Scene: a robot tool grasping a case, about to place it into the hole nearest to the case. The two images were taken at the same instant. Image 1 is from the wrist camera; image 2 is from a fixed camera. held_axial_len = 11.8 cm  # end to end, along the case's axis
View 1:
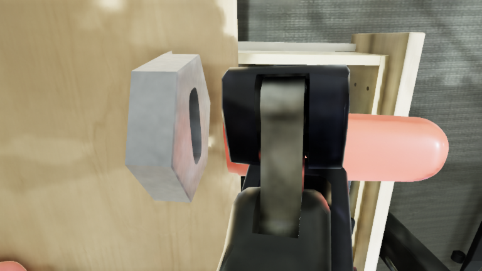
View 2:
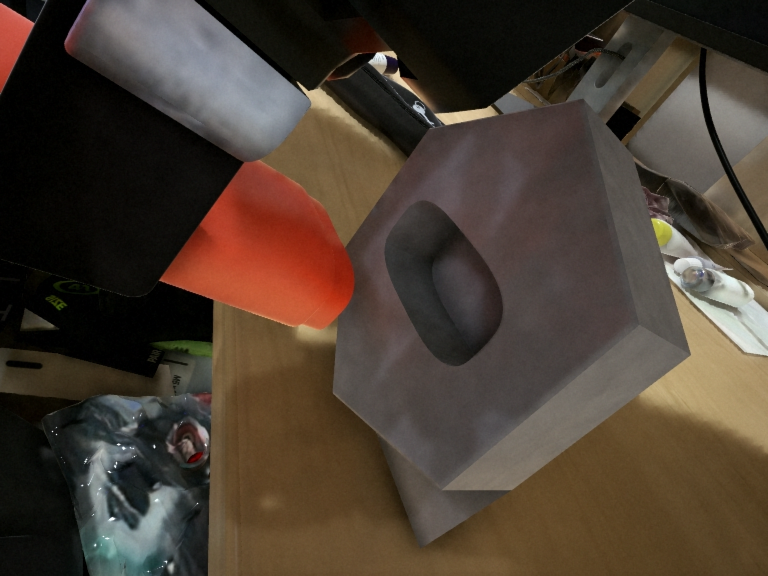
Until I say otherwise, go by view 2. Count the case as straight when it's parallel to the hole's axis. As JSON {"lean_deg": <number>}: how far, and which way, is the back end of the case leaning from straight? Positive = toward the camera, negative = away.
{"lean_deg": 7}
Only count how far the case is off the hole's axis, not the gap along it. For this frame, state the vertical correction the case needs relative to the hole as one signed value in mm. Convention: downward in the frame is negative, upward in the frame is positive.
+6.9 mm
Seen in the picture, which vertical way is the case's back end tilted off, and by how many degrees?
Up, 5°
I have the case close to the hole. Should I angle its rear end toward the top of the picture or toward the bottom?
Bottom
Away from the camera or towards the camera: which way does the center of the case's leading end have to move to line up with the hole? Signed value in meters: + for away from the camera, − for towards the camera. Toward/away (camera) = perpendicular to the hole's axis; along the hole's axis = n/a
-0.0236
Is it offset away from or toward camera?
Away
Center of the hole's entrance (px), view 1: [195, 127]
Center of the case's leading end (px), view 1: [228, 143]
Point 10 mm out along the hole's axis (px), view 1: [213, 127]
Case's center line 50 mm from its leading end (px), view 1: [311, 146]
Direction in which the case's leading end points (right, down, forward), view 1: [-0.97, -0.03, 0.25]
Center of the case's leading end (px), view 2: [313, 257]
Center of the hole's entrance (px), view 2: [432, 272]
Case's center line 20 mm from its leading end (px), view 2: [237, 220]
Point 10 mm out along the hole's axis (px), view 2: [397, 257]
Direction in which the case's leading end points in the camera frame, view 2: [0.66, 0.33, 0.68]
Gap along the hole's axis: 0.0155 m
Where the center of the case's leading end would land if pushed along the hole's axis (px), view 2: [365, 277]
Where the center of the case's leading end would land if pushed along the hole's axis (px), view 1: [204, 142]
